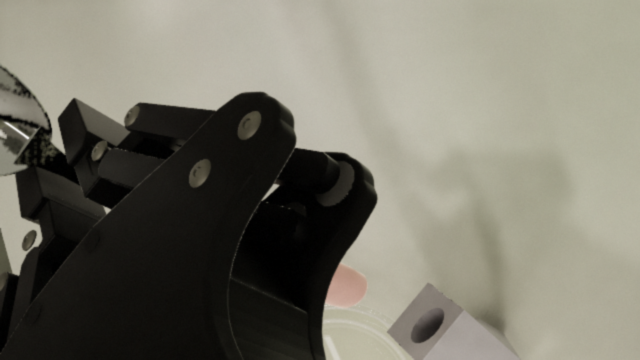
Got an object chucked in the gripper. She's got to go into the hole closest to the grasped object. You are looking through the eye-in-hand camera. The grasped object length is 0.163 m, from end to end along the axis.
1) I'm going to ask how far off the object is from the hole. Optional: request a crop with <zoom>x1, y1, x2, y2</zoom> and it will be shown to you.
<zoom>290, 180, 470, 360</zoom>
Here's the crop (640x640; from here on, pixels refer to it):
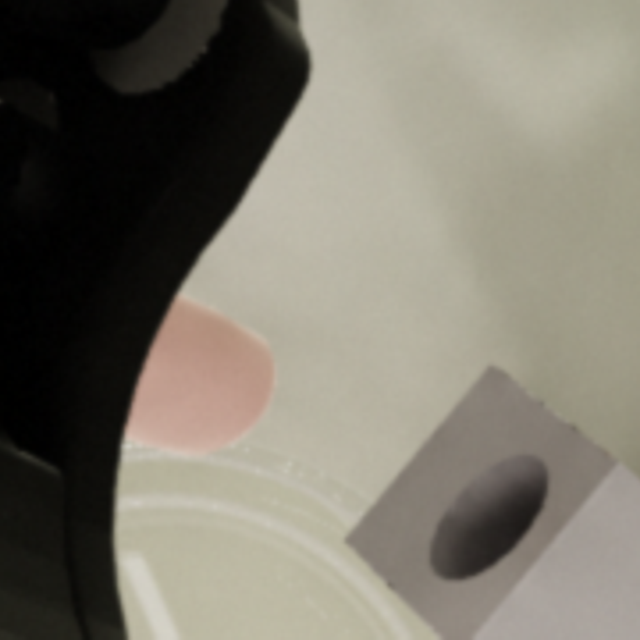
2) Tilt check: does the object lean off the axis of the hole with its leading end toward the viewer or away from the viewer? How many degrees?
Away, 20°
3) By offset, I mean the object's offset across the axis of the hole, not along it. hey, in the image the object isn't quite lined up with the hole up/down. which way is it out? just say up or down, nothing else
down
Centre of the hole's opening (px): [488, 517]
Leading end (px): [246, 405]
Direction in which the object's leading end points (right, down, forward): [0.57, 0.36, 0.74]
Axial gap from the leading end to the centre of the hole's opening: 35.4 mm
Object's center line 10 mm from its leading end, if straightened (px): [181, 353]
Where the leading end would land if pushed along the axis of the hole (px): [459, 575]
